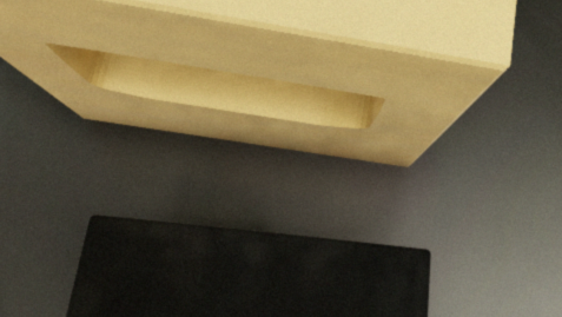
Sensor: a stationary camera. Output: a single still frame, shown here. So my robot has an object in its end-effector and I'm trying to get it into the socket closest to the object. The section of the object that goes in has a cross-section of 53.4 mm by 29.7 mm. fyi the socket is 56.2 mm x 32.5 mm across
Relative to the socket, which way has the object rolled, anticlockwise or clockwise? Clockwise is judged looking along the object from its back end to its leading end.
Clockwise
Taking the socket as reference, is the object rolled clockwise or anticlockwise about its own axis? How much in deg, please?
5° clockwise
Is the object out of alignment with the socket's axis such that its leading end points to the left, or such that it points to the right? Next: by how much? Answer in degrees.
2° left
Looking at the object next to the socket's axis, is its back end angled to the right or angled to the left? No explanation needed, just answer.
Right
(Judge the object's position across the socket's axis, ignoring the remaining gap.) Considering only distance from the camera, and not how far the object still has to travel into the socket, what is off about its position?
It is too close to the camera
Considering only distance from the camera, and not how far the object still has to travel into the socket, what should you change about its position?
Move it farther from the camera
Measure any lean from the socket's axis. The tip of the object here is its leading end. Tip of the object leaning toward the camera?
No
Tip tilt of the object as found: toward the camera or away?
As found, the tip is tilted 7° away from the camera.
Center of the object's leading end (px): (264, 243)
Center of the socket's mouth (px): (229, 93)
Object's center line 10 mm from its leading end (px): (256, 303)
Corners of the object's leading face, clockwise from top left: (88, 212), (433, 244), (393, 266), (112, 242)
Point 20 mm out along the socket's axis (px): (205, 200)
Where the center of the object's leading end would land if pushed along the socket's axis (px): (292, 100)
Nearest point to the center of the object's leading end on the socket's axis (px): (198, 235)
